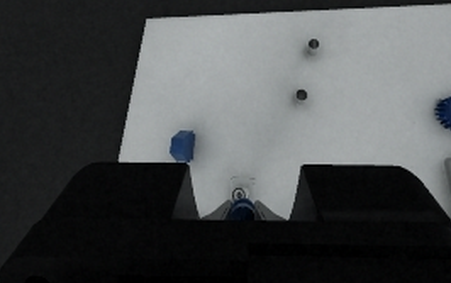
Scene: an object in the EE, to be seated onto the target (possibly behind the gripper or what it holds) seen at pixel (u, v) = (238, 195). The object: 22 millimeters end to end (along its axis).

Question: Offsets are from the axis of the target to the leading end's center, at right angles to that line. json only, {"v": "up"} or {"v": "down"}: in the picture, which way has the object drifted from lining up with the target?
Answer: {"v": "down"}
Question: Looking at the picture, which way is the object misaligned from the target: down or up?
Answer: Down
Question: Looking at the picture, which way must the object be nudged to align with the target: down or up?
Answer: Up
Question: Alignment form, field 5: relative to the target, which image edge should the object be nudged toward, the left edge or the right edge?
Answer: Left edge
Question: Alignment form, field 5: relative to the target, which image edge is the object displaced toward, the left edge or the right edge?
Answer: Right edge
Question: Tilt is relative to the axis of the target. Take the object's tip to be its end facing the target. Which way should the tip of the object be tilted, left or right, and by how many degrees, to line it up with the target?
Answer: Right, 10 degrees
